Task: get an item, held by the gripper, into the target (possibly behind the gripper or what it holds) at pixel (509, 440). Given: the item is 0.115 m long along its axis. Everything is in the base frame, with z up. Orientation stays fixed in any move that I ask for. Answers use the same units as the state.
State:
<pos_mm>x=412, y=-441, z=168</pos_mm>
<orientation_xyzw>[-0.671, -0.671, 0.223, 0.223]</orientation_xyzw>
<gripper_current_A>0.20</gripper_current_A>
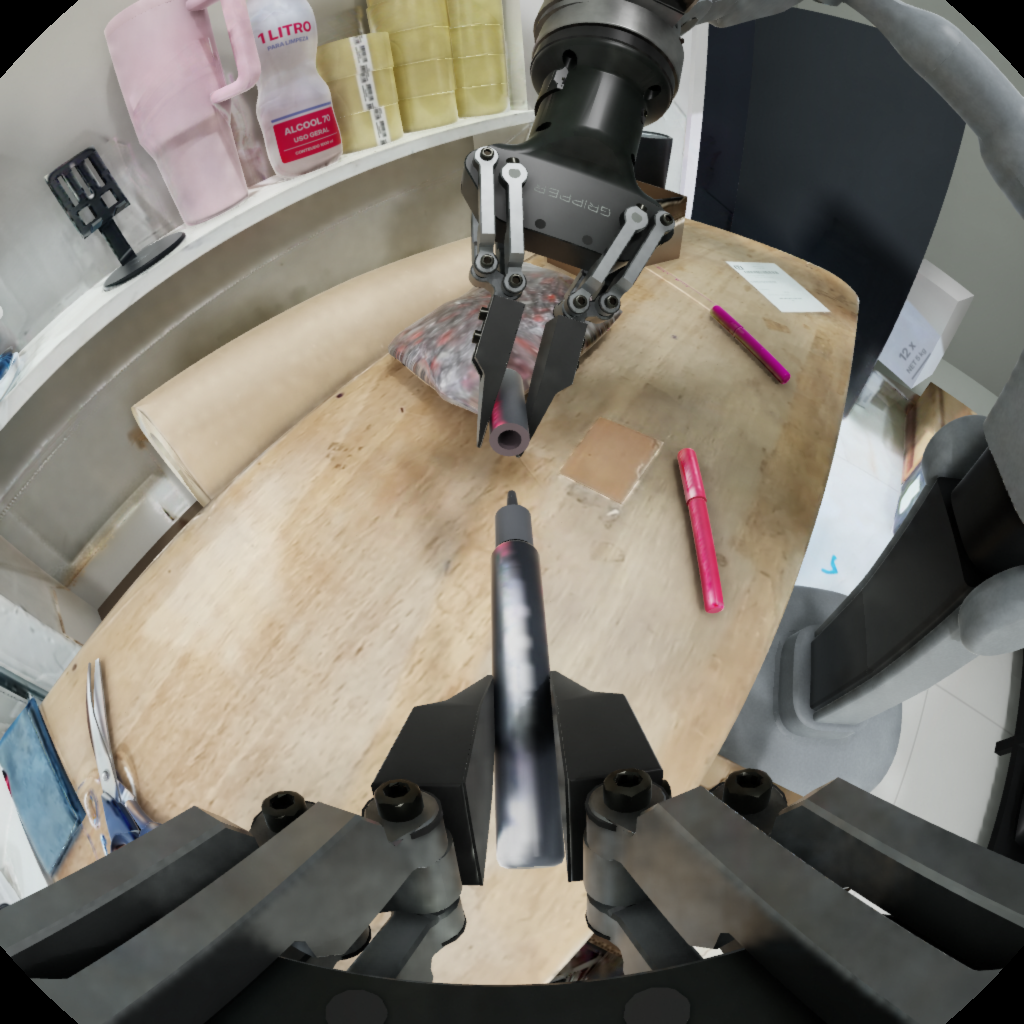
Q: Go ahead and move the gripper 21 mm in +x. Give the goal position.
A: x=433, y=-441, z=168
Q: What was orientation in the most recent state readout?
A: [-0.671, -0.671, 0.223, 0.223]
